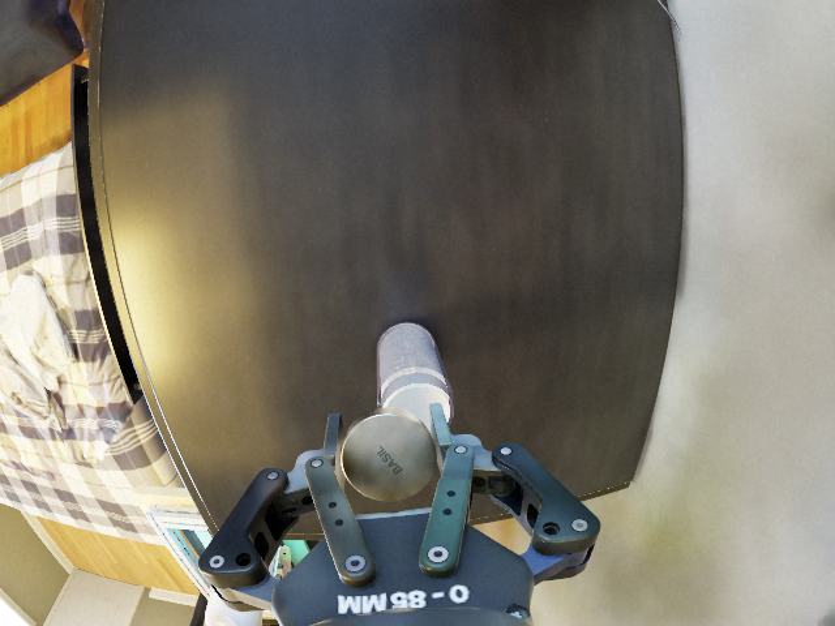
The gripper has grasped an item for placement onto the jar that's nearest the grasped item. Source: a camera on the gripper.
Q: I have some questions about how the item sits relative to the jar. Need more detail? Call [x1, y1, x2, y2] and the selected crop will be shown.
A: [260, 340, 490, 570]
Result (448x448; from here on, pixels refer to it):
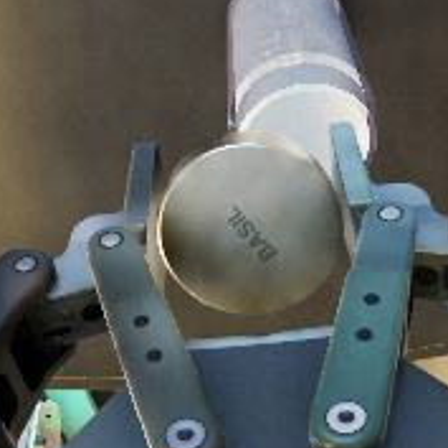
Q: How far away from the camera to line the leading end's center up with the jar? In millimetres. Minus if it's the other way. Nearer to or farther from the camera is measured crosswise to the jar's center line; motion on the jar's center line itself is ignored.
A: -3.1
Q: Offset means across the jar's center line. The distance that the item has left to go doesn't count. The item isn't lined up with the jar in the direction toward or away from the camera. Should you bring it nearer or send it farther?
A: Nearer
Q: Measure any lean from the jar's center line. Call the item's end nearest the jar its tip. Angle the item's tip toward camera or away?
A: toward
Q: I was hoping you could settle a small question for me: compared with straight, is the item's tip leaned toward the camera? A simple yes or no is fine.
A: No
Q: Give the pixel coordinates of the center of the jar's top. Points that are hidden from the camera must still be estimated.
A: (303, 122)
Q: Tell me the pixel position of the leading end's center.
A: (249, 214)
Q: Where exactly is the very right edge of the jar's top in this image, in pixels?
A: (375, 113)
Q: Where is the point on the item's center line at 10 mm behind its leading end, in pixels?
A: (249, 228)
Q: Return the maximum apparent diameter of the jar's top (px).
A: 145 px
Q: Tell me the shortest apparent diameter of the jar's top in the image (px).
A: 120 px
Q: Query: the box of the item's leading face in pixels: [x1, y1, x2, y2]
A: [161, 129, 337, 293]
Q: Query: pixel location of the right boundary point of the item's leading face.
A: (337, 204)
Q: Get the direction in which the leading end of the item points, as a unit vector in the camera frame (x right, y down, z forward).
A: [-0.07, 0.01, 1.00]
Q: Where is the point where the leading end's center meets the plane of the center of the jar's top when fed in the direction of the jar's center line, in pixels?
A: (245, 137)
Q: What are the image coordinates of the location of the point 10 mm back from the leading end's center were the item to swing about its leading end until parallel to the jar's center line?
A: (251, 240)
